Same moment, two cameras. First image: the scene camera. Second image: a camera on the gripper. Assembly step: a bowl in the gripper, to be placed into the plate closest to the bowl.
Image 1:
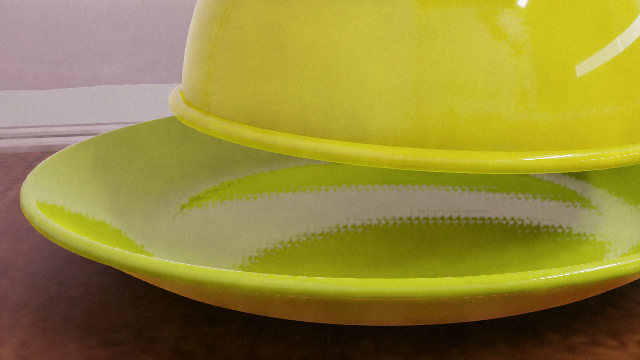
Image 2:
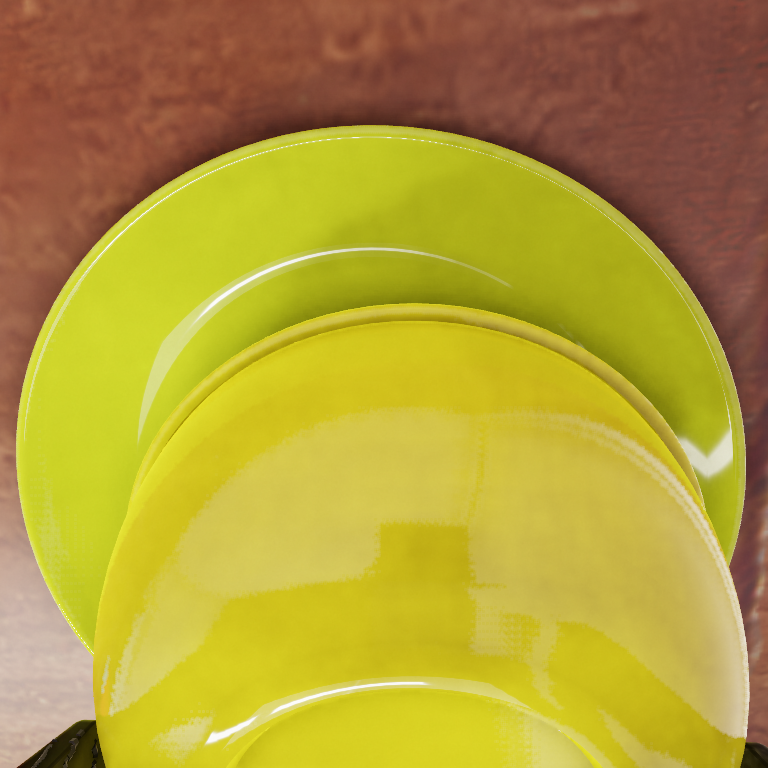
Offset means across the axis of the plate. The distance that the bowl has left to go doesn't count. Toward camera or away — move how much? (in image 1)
9.2 mm toward the camera.

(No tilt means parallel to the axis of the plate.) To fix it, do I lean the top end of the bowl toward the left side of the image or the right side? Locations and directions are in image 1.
Left side

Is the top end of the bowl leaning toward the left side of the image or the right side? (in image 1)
Right side

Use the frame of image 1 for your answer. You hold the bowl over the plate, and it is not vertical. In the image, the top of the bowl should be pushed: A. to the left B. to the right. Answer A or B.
A

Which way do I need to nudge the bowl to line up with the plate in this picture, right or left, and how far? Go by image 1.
Left, 9.0 mm

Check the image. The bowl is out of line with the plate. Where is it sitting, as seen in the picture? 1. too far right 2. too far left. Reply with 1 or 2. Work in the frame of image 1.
1

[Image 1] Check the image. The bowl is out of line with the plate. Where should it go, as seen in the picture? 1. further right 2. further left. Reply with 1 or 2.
2
